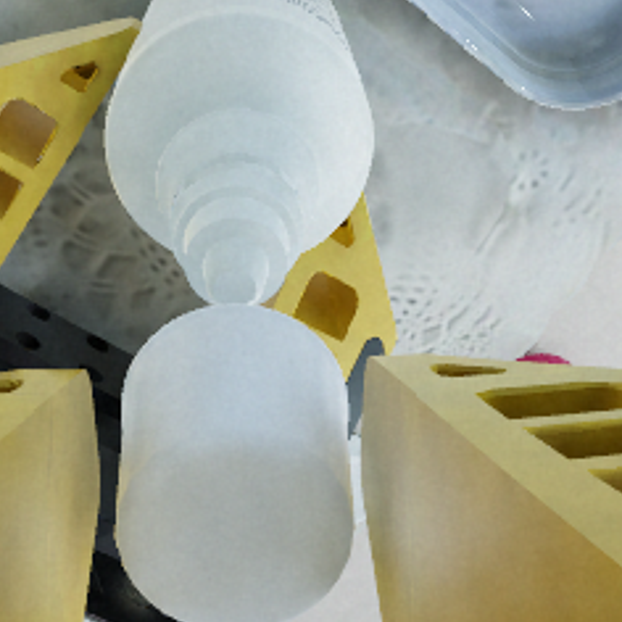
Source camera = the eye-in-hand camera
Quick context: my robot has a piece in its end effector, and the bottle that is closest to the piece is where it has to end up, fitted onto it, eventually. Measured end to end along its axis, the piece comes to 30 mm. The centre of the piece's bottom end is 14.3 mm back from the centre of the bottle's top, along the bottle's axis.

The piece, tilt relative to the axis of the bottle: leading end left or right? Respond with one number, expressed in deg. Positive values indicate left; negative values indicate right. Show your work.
Leading end at (234, 408)
30 mm back along its center line: (234, 541)
If it were straight, that would be at (234, 600)
The difference has a component of 0.5 px right
At about 11.87 px/mm, that's 0.5 / 11.87 = 0.0 mm
Its back end leans asin(0.0 / 30) = 0° that way
Answer: 0
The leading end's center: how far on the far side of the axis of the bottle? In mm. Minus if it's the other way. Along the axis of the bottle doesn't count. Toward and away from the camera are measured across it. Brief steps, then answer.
Leading end at (234, 408), bottle at (235, 288)
Gap along the axis ≈ 14.3 mm
Pushed straight on, it lands at (234, 342)
Its miss has a component of 53.8 px away from the camera
Scale that way ≈ 7.16 px/mm
Offset = 53.8 / 7.16 = 7.5 mm
Answer: 7.5
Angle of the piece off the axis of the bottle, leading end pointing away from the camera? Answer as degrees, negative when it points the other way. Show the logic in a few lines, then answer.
If it were straight, the piece would be seen about 35° from end-on
It's seen about 22° from end-on
Its back end leans 35 - 22 = 13° towards the camera, so its leading end points away from the camera
Answer: 13
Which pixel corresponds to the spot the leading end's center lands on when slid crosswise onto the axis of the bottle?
(235, 351)
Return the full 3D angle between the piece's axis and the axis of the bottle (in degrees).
13 degrees
